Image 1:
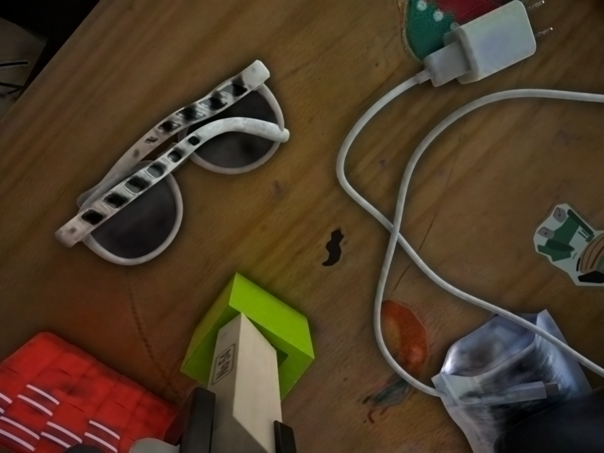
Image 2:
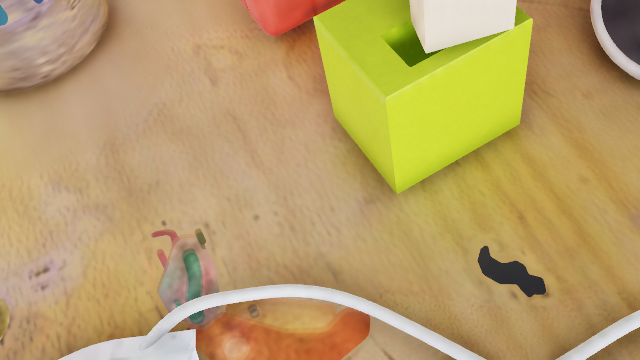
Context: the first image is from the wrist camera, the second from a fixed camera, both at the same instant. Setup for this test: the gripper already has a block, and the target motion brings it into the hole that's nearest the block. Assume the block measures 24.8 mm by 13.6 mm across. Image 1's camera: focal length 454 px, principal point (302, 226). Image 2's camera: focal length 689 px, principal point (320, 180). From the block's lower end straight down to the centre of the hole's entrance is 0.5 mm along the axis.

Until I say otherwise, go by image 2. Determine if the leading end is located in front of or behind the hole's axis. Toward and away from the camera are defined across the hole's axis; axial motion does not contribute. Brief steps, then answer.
Image 2: leading end at (461, 24), hole at (434, 29)
Image 1: leading end at (247, 340), hole at (255, 353)
Let g be the gap along the axis, d the offset away from image 2's camera, and s the offset to the right in image 2
s ≈ 7.2 mm
In image 2 it looks 1.0 mm out along the axis: 0.72 g + 0.69 d - 0.02 s = 1.0
In image 1 it looks -3.9 mm across the axis (right is positive): -0.92 d - 0.4 s = -3.9
Solving: g = 0.5 mm, d = 1.1 mm
Answer: Behind
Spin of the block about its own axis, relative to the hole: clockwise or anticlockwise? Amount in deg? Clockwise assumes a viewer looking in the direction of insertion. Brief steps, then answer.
Across its leading end, its midline runs from (418, 37) to (505, 12)
Matched to the hole, that would run from (423, 45) to (498, 4)
So it's rolled about 17° clockwise
Answer: Clockwise, 17°
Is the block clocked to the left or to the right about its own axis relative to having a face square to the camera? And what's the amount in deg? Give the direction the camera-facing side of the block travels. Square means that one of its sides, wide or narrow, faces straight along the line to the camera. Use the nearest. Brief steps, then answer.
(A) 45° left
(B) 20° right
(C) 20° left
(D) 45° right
Across its leading end, its midline runs from (418, 37) to (505, 12)
Square to the camera, that would run from (416, 26) to (508, 23)
So it's rolled about 20° to the right
Answer: B
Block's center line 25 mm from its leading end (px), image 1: (246, 369)
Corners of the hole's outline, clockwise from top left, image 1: (241, 325), (288, 355), (269, 380), (221, 350)
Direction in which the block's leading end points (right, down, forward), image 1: [-0.09, -0.21, 0.97]
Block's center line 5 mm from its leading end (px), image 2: (461, 11)
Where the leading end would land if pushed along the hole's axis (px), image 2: (461, 25)
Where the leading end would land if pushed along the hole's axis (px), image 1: (247, 340)
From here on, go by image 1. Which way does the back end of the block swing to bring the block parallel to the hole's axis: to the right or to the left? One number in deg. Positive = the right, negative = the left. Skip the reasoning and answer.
-1
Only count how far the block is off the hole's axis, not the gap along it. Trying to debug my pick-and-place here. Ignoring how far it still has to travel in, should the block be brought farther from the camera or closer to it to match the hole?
Farther
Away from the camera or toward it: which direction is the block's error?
Toward the camera.
